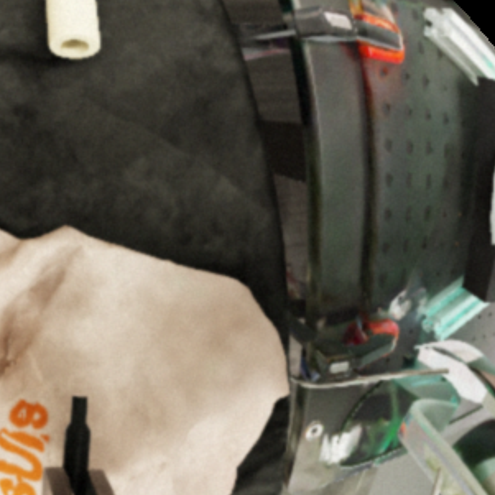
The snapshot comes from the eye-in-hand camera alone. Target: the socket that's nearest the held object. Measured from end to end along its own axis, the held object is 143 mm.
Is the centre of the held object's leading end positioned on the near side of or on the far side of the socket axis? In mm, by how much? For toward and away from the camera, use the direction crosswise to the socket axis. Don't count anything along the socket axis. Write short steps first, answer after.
Leading end at x=80, y=395, socket at x=74, y=46
Gap along the axis ≈ 140.8 mm
Pushed straight in, it lands at x=74, y=38
Its miss has a component of 7.9 px to the near side
Scale that way ≈ 1.26 px/mm
Offset = 7.9 / 1.26 = 6.3 mm
Answer: 6.3 mm to the near side

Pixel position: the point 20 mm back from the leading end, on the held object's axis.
x=76, y=447

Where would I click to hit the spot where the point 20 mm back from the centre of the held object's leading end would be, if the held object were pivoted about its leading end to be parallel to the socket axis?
x=77, y=447

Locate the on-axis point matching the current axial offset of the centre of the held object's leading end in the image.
x=79, y=391

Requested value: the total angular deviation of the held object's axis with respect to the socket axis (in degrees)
3
